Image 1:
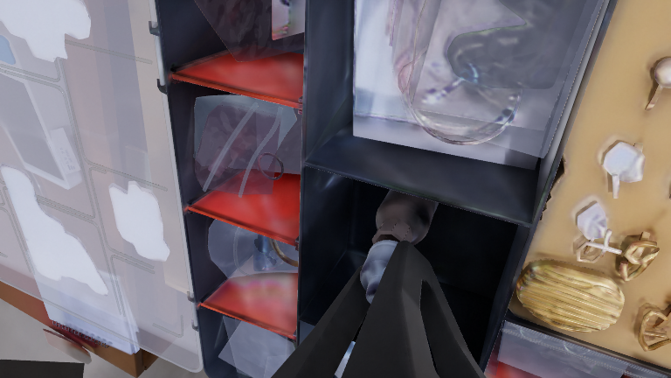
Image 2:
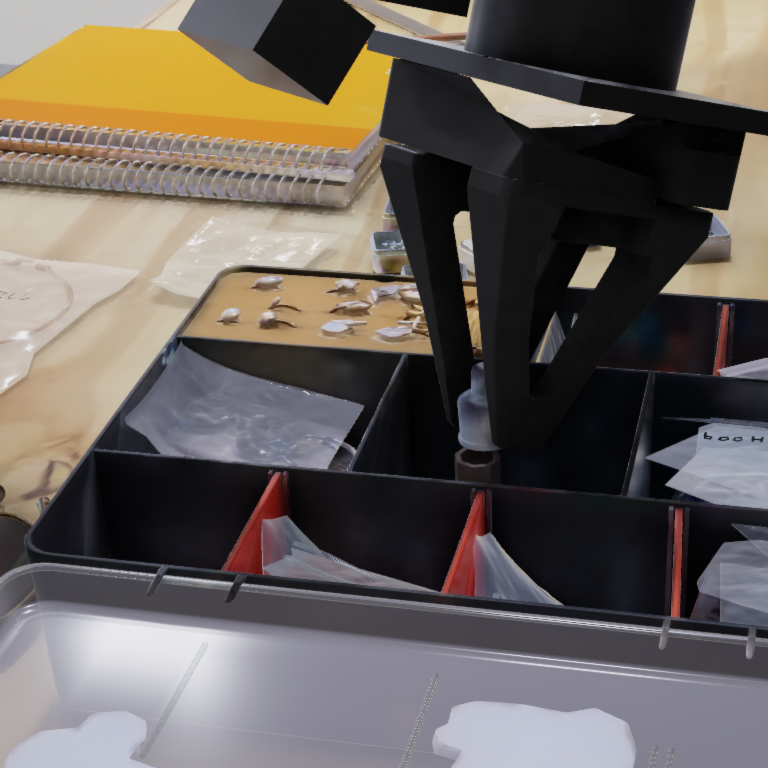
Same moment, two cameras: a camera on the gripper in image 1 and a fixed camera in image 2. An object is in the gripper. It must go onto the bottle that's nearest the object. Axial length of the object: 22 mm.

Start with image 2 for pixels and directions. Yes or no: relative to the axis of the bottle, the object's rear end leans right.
No
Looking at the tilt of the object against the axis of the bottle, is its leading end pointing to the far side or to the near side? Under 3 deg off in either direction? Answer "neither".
Near side
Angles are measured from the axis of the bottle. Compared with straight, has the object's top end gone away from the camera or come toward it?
Away
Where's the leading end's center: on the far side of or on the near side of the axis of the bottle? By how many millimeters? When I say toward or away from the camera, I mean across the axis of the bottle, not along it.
Far side, 2.5 mm
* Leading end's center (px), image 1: [392, 260]
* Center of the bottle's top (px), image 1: [388, 245]
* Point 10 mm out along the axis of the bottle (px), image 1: [379, 262]
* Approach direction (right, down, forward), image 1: [0.41, -0.46, 0.79]
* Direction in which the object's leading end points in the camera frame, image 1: [0.35, -0.41, 0.84]
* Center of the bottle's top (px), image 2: [477, 456]
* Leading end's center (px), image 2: [488, 438]
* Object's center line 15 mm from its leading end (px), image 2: [485, 388]
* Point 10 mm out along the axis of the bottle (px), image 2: [477, 424]
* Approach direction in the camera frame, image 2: [0.03, 0.89, 0.45]
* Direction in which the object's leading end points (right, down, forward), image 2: [0.09, 0.92, 0.39]
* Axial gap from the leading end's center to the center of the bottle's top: 4.2 mm
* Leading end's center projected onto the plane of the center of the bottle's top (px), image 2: [488, 451]
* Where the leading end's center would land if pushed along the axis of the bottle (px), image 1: [395, 253]
